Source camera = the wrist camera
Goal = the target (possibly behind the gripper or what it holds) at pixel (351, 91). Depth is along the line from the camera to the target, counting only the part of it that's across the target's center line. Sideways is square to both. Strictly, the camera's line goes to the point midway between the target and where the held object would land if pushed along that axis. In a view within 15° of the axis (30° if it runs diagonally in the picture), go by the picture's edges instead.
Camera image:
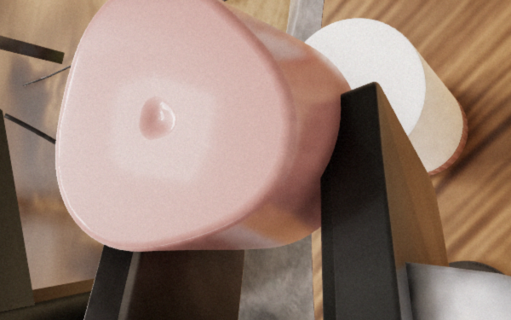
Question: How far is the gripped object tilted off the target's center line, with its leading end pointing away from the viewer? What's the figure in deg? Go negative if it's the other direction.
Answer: -1

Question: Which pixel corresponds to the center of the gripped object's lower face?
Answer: [260, 141]

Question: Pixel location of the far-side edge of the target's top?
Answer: [287, 68]

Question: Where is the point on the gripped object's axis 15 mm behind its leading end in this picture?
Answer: [204, 129]

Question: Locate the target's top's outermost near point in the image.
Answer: [421, 115]

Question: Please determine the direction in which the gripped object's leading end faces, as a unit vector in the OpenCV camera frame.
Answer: [0.39, 0.05, 0.92]

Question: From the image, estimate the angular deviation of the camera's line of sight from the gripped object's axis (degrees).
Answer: 24 degrees

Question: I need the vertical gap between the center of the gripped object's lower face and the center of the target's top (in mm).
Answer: 36.0 mm

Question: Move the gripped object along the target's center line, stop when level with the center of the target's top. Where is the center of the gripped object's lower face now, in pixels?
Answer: [337, 156]

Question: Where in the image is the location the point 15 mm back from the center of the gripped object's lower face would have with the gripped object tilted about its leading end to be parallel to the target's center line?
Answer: [205, 131]

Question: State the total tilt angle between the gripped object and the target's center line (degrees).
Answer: 1 degree
